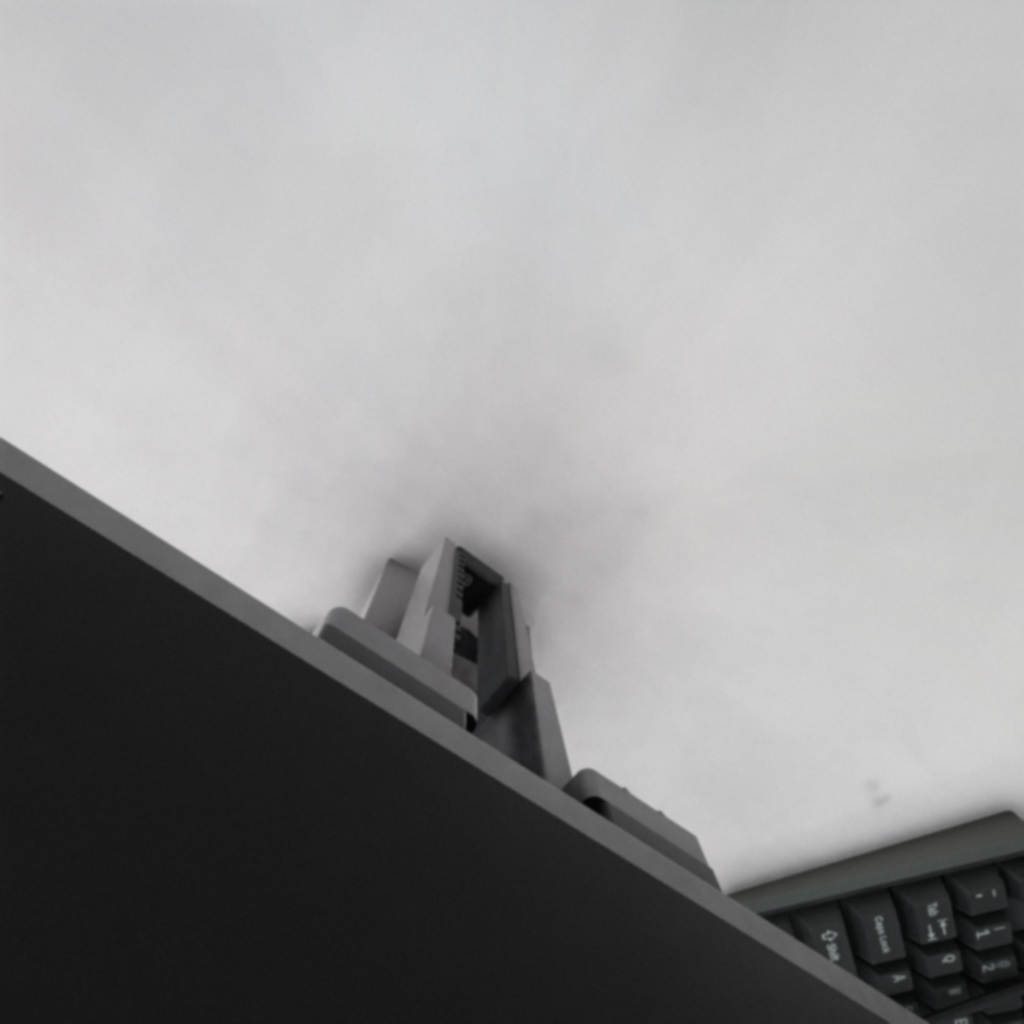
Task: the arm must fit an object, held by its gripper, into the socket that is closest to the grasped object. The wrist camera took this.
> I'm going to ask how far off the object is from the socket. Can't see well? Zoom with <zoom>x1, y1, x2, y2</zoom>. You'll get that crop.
<zoom>340, 510, 520, 690</zoom>
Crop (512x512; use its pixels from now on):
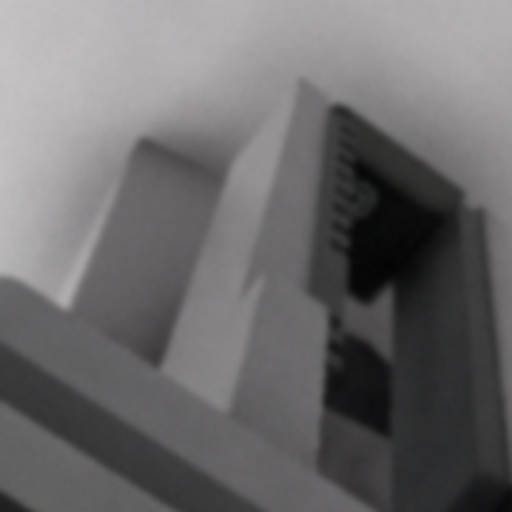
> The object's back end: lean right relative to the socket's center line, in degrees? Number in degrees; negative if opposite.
10
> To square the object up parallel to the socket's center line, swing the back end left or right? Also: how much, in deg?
left, 10°
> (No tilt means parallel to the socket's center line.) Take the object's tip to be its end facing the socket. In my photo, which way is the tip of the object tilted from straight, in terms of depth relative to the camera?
Away from the camera
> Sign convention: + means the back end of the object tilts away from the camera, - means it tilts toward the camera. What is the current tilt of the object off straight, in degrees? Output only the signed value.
-2
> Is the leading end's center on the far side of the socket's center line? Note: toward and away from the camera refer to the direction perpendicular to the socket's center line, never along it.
yes
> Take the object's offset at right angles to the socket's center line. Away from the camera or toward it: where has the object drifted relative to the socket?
Away from it
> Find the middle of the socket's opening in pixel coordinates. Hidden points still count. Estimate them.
(336, 368)
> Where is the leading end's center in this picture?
(301, 271)
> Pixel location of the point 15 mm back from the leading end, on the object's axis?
(384, 176)
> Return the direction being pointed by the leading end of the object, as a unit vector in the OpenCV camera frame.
[-0.63, 0.73, 0.28]
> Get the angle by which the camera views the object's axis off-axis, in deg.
63°
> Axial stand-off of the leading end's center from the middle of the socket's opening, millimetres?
3.3 mm
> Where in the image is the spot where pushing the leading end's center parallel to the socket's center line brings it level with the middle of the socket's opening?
(287, 294)
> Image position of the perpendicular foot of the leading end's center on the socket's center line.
(351, 343)
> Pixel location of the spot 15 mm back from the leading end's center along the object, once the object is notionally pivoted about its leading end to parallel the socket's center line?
(366, 161)
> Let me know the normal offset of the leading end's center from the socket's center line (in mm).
12.3 mm
